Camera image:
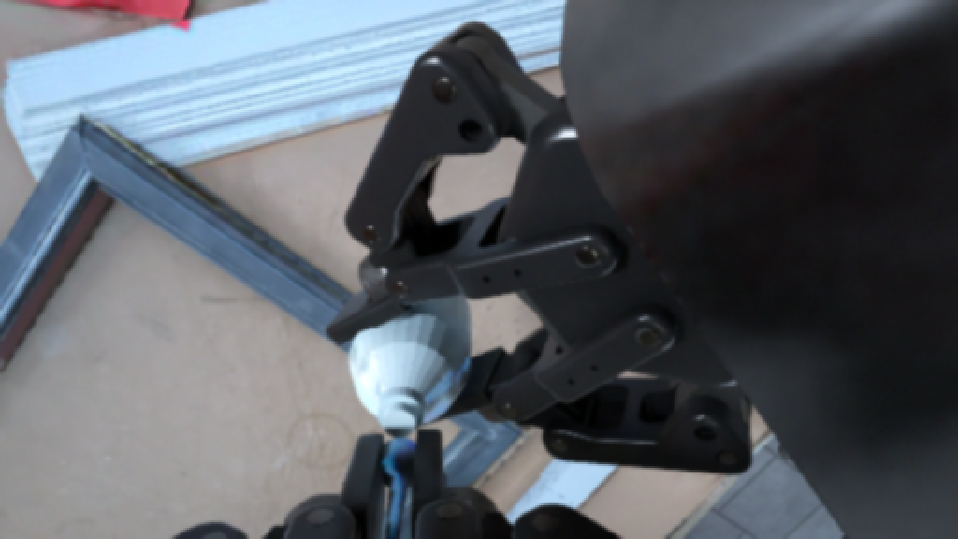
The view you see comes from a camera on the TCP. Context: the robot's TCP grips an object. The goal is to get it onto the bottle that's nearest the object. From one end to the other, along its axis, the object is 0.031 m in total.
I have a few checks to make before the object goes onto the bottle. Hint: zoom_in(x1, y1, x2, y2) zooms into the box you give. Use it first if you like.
zoom_in(300, 349, 490, 539)
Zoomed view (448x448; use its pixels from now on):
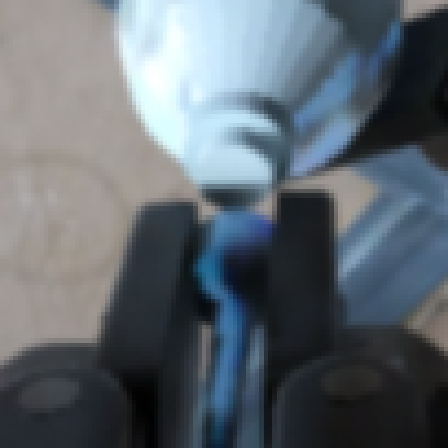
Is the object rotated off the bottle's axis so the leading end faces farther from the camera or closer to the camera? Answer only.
Farther
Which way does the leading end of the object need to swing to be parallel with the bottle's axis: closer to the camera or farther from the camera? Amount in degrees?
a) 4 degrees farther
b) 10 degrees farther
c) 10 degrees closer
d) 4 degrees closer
d
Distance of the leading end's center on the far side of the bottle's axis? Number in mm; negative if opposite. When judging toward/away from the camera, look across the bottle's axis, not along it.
9
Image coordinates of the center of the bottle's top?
x=234, y=178
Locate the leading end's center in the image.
x=238, y=259
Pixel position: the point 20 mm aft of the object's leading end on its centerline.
x=223, y=373
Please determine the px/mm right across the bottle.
8.7
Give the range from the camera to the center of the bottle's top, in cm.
16.6 cm
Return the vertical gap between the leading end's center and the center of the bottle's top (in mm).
3
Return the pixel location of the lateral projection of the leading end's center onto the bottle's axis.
x=232, y=193
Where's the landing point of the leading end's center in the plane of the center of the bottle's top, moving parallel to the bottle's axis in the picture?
x=240, y=244
